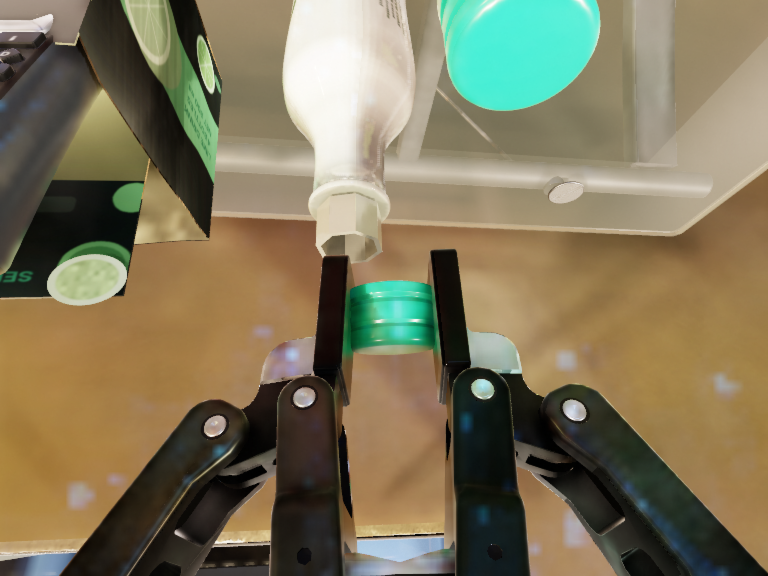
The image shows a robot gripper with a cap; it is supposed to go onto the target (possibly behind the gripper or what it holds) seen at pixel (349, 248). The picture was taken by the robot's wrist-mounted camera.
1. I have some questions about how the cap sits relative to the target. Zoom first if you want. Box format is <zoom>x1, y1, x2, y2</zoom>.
<zoom>290, 200, 530, 440</zoom>
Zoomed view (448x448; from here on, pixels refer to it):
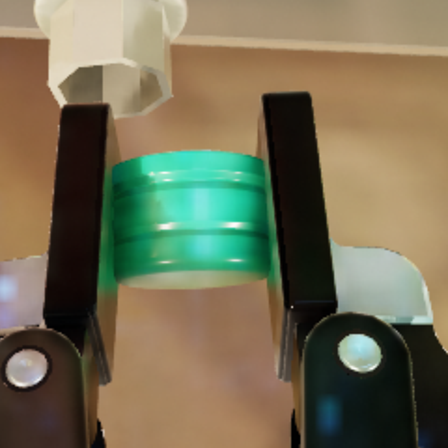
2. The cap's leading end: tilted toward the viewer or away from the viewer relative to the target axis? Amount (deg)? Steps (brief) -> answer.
If it were straight, the cap would be seen about 65° from end-on
It's seen about 76° from end-on
Its back end leans 76 - 65 = 11° away from the viewer, so its leading end points toward the viewer
Answer: 11° toward
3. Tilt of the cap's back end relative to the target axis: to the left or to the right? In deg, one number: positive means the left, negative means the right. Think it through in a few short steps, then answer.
Leading end at [188, 171]
10 mm back along its center line: [191, 236]
If it were straight, that would be at [190, 232]
The difference has a component of 0.7 px to the right
At about 6.66 px/mm, that's 0.7 / 6.66 = 0.1 mm
Its back end leans asin(0.1 / 10) = 1° that way, so its leading end points to the left
Answer: -1
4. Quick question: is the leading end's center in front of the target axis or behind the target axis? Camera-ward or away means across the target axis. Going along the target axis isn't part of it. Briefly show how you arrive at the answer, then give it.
Leading end at [188, 171], target at [110, 90]
Gap along the axis ≈ 15.9 mm
Pushed straight on, it lands at [184, 82]
Its miss has a component of 6.9 px toward the viewer
Scale that way ≈ 3.13 px/mm
Offset = 6.9 / 3.13 = 2.2 mm
Answer: In front
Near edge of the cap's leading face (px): [192, 149]
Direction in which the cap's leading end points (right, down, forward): [-0.04, -0.97, 0.26]
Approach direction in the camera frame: [-0.03, -0.90, 0.43]
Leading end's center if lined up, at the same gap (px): [110, 179]
